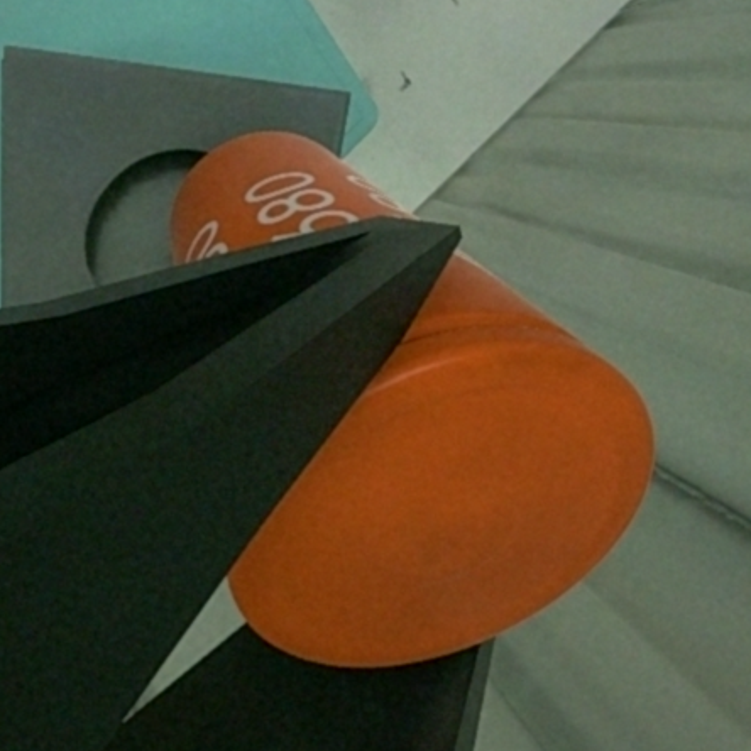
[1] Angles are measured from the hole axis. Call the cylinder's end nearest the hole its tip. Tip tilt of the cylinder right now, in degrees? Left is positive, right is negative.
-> -11°
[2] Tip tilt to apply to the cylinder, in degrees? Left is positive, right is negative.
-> +11°
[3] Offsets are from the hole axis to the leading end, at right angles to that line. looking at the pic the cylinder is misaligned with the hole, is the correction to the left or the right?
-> to the left
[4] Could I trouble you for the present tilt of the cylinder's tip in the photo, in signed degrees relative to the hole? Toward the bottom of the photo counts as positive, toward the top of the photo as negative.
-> -7°
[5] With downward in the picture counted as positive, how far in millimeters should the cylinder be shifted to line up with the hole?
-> +8.9 mm
